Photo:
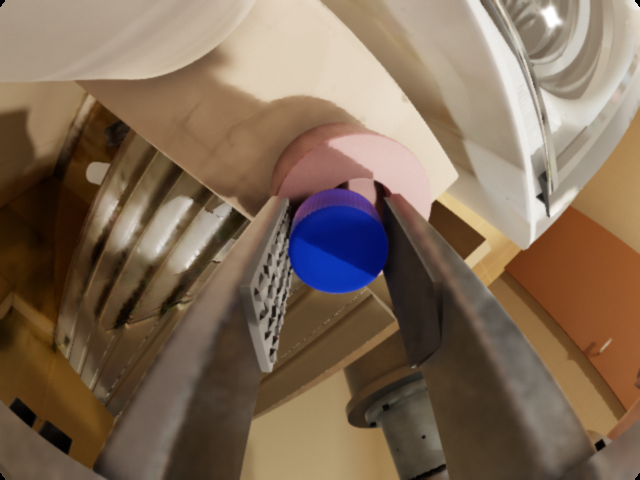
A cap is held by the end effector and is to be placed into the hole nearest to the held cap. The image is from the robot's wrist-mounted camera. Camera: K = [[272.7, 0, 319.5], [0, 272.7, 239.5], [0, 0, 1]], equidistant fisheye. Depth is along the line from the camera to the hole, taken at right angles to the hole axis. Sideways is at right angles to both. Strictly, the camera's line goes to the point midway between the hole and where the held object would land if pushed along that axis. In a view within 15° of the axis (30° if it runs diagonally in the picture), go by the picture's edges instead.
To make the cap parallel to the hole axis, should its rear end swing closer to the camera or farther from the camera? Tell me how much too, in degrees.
farther, 8°

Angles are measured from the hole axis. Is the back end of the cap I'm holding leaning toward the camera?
Yes.

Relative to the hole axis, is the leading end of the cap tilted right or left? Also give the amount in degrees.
right, 9°

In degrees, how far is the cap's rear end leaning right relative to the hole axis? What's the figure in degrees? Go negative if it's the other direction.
-9
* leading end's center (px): [336, 230]
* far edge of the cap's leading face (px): [355, 263]
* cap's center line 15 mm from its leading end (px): [338, 252]
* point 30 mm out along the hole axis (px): [389, 264]
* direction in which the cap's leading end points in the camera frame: [0.03, -0.47, 0.88]
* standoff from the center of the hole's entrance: 6.3 mm
